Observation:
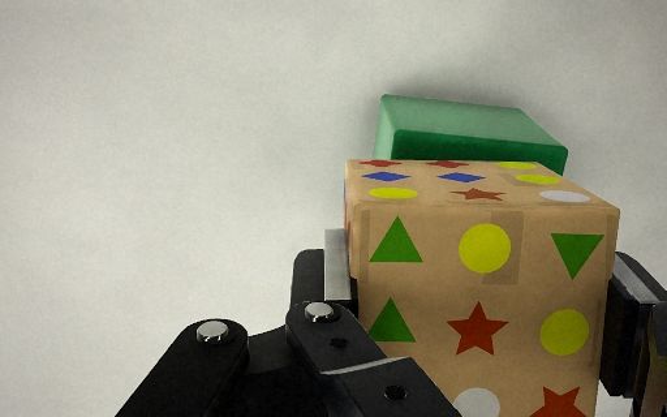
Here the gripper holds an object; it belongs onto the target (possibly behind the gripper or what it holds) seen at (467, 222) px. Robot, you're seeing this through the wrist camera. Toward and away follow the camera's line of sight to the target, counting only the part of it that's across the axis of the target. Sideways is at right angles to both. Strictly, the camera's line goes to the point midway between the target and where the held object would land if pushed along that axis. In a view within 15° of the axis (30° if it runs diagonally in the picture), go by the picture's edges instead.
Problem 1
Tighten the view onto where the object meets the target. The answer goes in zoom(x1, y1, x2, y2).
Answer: zoom(260, 27, 650, 417)
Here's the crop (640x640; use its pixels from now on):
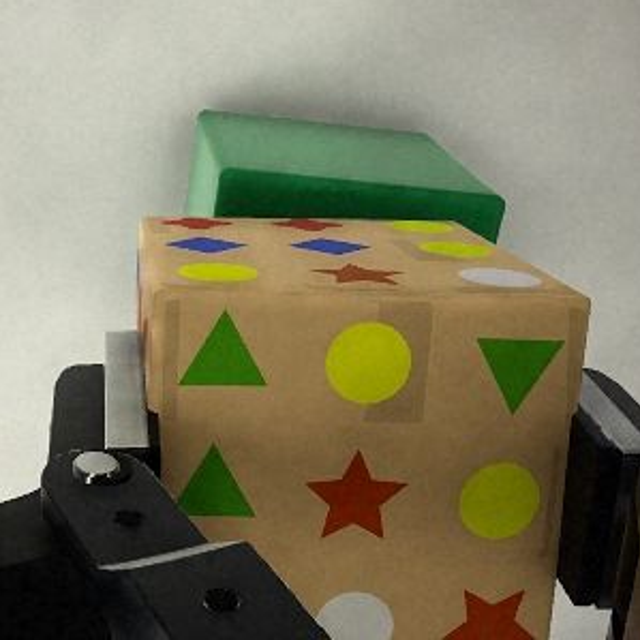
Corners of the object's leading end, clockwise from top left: [139, 212], [455, 220], [426, 515], [130, 511]

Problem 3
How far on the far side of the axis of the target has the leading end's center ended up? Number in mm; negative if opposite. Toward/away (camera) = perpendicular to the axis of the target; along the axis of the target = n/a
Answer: 1.6

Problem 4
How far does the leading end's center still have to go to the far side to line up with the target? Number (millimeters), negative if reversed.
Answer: -1.6
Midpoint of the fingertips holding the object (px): [311, 389]
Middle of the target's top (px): [340, 319]
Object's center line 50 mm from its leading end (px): [352, 486]
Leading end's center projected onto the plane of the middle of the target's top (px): [282, 353]
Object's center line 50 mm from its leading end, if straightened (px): [348, 535]

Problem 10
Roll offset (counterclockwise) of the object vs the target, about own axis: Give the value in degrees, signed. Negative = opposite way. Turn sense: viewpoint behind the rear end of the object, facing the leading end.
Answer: 5

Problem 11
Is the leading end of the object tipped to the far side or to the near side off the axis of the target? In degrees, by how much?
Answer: Far side, 7°

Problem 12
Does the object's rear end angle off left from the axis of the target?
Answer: No

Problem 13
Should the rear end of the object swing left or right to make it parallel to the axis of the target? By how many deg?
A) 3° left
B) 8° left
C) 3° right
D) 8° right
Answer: A
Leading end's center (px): [288, 369]
